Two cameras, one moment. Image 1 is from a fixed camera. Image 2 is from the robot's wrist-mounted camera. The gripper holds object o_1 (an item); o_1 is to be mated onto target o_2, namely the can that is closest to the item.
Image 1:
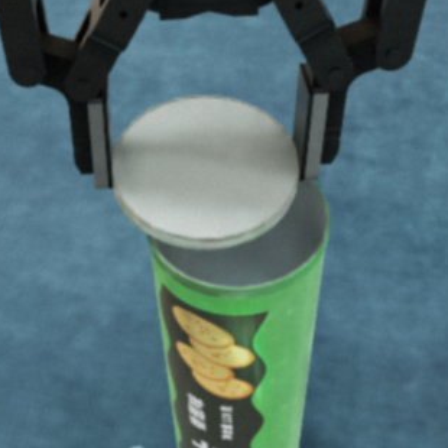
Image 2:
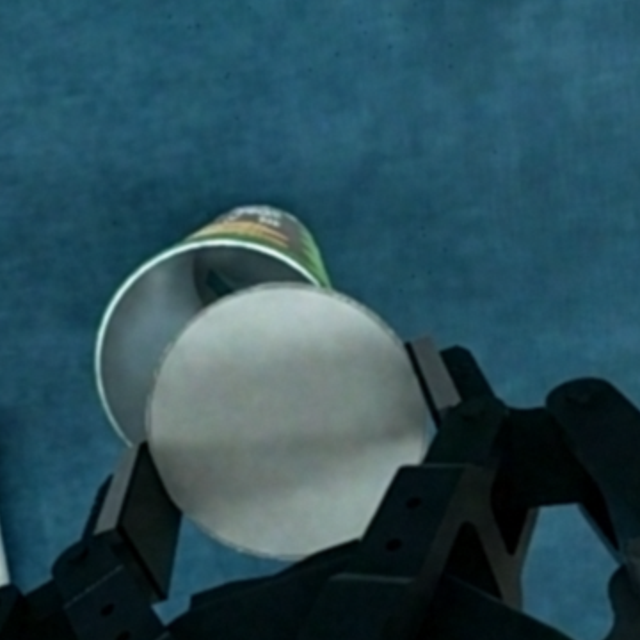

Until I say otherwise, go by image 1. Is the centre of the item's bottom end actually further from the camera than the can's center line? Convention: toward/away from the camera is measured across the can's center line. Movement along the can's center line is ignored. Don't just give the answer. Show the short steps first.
Image 1: leading end at (204, 174), can at (236, 216)
Image 2: leading end at (287, 418), can at (224, 368)
Let g be the gap along the axis, d the offset away from image 1's camera, and s the offset to the right in image 1
s ≈ -11.6 mm
In image 1 it looks 15.9 mm out along the axis: 0.66 g + 0.75 d + 0.02 s = 15.9
In image 2 it looks 19.2 mm across the axis (right is positive): 0.62 d - 0.79 s = 19.2
Solving: g = 6.0 mm, d = 16.2 mm
Final answer: Yes

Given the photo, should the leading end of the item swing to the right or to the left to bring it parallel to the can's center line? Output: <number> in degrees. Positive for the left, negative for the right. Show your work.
Leading end at (204, 174)
10 mm back along its center line: (204, 156)
If it were straight, that would be at (203, 155)
The difference has a component of 1.7 px to the right
At about 2.73 px/mm, that's 1.7 / 2.73 = 0.6 mm
Its tail end leans asin(0.6 / 10) = 3° that way, so its leading end points to the left
Final answer: -3

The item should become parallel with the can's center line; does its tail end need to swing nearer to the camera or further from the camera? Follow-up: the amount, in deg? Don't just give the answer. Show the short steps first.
Leading end at (204, 174)
10 mm back along its center line: (204, 156)
If it were straight, that would be at (203, 155)
The difference has a component of 1.5 px nearer to the camera
At about 1.92 px/mm, that's 1.5 / 1.92 = 0.8 mm
Its tail end leans asin(0.8 / 10) = 5° that way, so its leading end points further from the camera
Final answer: 5° further
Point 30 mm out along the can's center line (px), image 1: (236, 157)
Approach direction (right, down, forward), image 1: [0.12, 0.59, 0.80]
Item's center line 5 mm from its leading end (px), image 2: (285, 424)
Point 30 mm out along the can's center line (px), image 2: (212, 402)
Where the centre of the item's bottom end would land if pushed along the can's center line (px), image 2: (287, 411)
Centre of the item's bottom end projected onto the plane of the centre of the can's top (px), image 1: (204, 185)

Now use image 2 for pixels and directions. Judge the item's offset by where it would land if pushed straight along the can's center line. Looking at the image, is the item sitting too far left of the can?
No

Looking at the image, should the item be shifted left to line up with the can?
Yes
